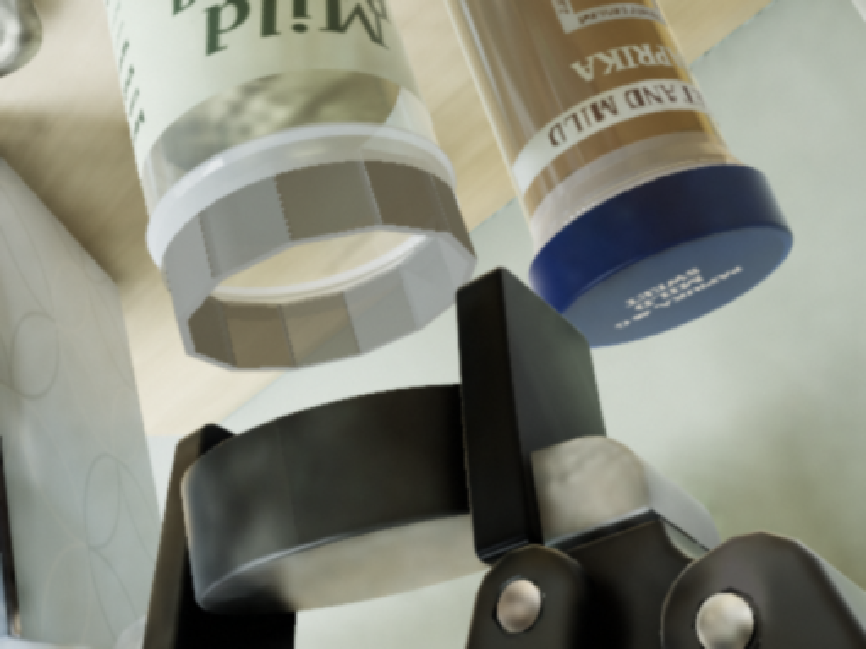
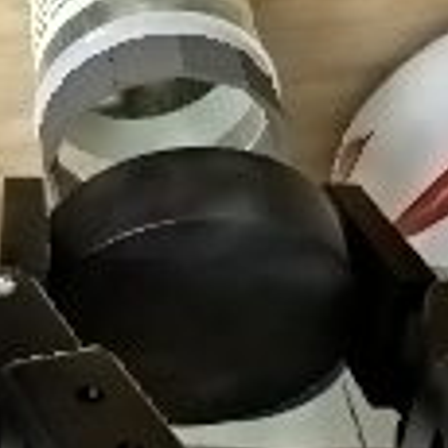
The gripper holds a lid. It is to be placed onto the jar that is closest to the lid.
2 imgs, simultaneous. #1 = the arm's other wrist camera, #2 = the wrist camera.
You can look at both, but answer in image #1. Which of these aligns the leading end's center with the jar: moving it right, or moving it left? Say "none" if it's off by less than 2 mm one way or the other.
none
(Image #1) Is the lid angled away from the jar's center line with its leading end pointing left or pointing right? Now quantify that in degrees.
4° right
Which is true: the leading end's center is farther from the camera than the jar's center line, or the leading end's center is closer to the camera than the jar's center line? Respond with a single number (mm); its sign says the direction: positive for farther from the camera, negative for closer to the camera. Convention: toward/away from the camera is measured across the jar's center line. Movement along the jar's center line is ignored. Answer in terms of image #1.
0
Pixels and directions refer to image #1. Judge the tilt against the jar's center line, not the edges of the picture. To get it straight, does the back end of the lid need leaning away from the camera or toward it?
Away from the camera
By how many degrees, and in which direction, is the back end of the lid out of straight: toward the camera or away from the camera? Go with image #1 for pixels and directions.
2°, toward the camera
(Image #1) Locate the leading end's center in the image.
[371, 457]
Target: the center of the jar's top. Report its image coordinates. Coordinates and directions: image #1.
[331, 307]
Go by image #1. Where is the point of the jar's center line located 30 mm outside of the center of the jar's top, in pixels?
[385, 501]
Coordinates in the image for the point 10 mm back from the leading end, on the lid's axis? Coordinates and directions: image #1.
[385, 527]
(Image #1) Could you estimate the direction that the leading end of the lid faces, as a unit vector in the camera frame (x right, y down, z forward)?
[-0.22, -0.89, 0.40]
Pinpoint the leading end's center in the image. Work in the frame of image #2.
[184, 263]
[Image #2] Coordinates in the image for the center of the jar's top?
[166, 166]
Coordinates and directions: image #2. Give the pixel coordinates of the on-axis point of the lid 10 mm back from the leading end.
[192, 308]
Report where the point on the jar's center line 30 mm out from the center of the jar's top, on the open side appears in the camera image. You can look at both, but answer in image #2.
[191, 294]
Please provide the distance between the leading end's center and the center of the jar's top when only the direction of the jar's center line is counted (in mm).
24
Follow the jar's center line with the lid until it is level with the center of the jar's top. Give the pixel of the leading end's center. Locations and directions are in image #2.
[164, 166]
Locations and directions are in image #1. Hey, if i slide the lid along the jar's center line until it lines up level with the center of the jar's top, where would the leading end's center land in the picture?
[329, 308]
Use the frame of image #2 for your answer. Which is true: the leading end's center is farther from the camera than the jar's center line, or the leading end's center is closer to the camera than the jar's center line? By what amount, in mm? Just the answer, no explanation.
0 mm
